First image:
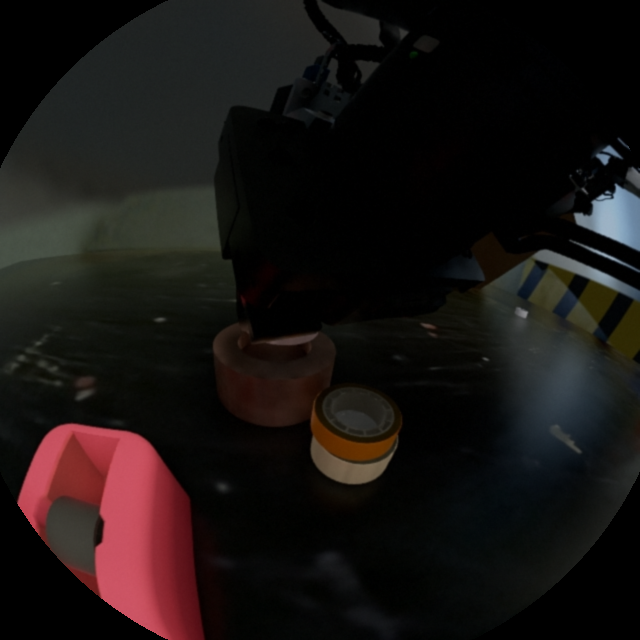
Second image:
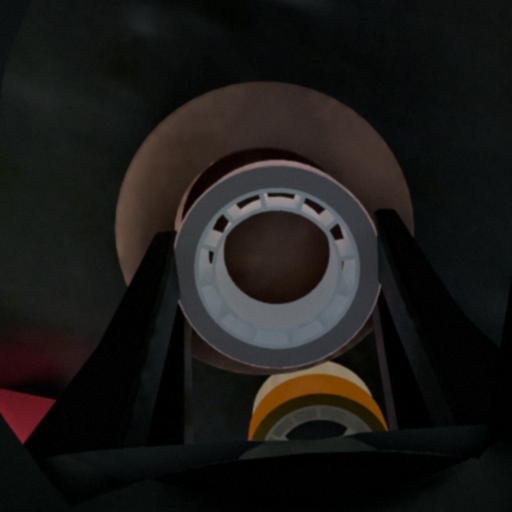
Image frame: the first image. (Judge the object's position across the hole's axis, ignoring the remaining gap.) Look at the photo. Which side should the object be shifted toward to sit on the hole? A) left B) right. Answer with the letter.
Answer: A

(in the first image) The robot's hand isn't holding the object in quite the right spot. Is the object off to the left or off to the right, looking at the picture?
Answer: It's off to the right.

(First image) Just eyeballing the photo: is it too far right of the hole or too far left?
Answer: It's too far right.
